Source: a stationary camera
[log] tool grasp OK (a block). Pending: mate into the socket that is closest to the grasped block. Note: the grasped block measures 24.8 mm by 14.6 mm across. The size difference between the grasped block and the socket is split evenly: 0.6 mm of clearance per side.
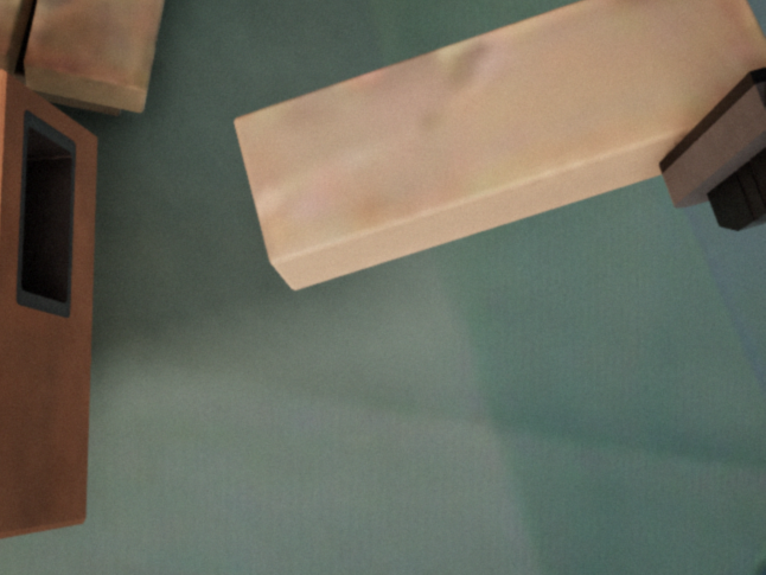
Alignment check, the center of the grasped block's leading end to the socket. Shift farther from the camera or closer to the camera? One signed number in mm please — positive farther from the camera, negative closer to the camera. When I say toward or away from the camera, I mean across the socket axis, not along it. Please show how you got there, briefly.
Leading end at [262, 206], socket at [48, 217]
Gap along the axis ≈ 35.7 mm
Pushed straight in, it lands at [47, 218]
Its miss has a component of 0.7 px closer to the camera
Scale that way ≈ 2.82 px/mm
Offset = 0.7 / 2.82 = 0.2 mm
Final answer: 0.2
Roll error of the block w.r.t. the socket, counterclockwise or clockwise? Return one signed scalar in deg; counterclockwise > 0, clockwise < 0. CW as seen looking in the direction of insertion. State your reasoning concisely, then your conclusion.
Across its leading end, its midline runs from [244, 136] to [281, 279]
Matched to the socket, that would run from [241, 133] to [283, 282]
So it's rolled about 8° clockwise
Final answer: -8
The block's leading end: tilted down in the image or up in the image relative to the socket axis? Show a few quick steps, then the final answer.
Leading end at [262, 206]
50 mm back along its center line: [580, 102]
If it were straight, that would be at [599, 186]
The difference has a component of 87.1 px up in the image
At about 6.88 px/mm, that's 87.1 / 6.88 = 12.7 mm
Its tail end leans asin(12.7 / 50) = 15° that way, so its leading end points down in the image
Final answer: down
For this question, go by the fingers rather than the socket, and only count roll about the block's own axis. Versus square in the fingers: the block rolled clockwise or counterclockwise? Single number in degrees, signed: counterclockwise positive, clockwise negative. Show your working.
Across its leading end, its midline runs from [244, 136] to [281, 279]
Square in the fingers, that would run from [241, 133] to [283, 281]
So it's rolled about 8° clockwise
Final answer: -8
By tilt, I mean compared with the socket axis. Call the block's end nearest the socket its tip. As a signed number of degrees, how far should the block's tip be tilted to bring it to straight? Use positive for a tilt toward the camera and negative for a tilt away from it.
-6°
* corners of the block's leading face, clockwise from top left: [231, 116], [256, 155], [292, 292], [269, 264]
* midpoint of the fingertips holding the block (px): [707, 57]
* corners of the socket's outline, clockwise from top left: [28, 125], [72, 153], [66, 303], [21, 290]
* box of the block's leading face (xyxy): [231, 116, 292, 292]
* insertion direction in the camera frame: [-0.98, 0.04, 0.20]
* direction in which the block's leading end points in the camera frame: [-0.95, 0.30, 0.12]
